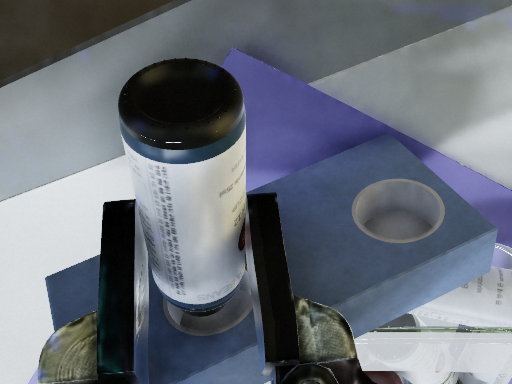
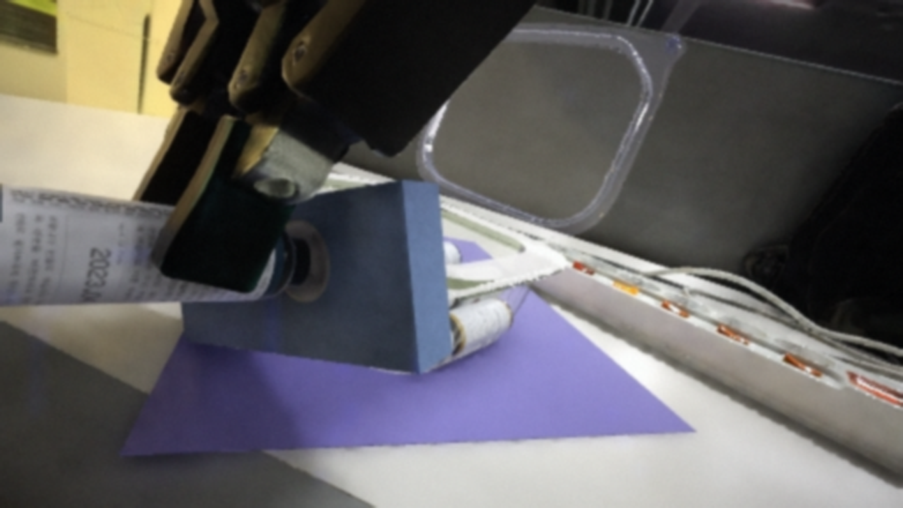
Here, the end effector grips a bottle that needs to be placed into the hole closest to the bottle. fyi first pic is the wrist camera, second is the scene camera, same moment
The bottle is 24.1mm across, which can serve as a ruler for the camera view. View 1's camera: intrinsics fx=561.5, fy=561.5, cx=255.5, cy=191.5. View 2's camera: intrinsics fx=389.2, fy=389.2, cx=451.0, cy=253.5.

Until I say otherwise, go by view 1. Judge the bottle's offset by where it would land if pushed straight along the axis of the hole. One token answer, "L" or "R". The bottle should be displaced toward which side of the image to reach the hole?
R

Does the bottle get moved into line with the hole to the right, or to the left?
right

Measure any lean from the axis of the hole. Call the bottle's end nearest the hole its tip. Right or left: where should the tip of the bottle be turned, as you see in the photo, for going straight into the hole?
right

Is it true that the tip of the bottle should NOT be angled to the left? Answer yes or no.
yes

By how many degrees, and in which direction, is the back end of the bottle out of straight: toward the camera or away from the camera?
9.7°, toward the camera

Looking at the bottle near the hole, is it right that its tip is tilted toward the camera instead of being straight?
No

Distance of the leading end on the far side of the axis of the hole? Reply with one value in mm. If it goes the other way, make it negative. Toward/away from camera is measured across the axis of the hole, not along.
-0.4

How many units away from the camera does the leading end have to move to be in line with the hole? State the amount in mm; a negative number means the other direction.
0.4
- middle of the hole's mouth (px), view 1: x=210, y=293
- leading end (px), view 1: x=201, y=290
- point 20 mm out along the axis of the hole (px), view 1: x=193, y=247
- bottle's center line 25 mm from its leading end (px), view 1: x=196, y=237
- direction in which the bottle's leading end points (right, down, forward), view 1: [-0.02, 0.65, 0.76]
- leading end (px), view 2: x=296, y=261
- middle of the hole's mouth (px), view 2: x=300, y=261
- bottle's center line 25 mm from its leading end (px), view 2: x=211, y=256
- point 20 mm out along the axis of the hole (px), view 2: x=242, y=269
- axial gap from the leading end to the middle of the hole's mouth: 3.0 mm
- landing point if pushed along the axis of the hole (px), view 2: x=304, y=260
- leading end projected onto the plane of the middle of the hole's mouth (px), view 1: x=204, y=297
